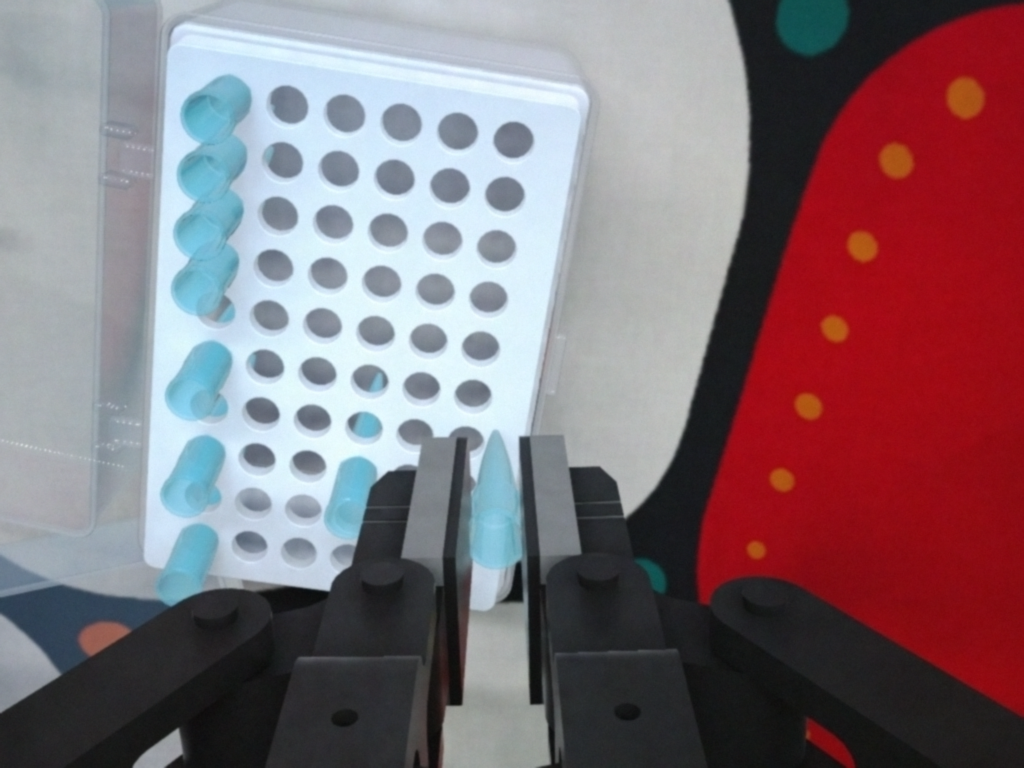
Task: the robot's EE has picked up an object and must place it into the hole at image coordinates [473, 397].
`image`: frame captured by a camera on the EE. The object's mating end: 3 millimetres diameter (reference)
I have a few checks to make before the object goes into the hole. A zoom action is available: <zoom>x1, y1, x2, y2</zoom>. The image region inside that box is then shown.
<zoom>390, 360, 580, 550</zoom>
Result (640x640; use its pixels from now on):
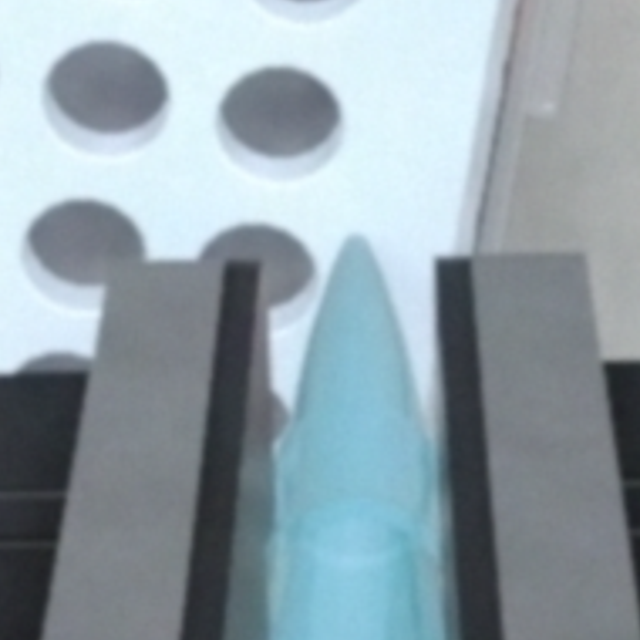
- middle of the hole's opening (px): (279, 126)
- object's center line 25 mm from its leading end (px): (356, 347)
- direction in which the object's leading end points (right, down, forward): [-0.01, -0.18, 0.98]
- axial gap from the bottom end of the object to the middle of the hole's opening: 0.25 cm
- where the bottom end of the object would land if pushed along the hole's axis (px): (356, 228)
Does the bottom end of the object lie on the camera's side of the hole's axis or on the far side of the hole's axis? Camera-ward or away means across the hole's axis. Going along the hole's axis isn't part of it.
far side
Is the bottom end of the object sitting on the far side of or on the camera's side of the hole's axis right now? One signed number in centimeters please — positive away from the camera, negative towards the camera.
0.66
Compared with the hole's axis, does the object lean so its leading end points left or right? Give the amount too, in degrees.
0 degrees
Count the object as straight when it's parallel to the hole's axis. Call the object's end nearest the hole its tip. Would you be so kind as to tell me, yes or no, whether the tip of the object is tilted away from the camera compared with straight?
Yes
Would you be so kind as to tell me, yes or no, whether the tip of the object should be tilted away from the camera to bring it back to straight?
No
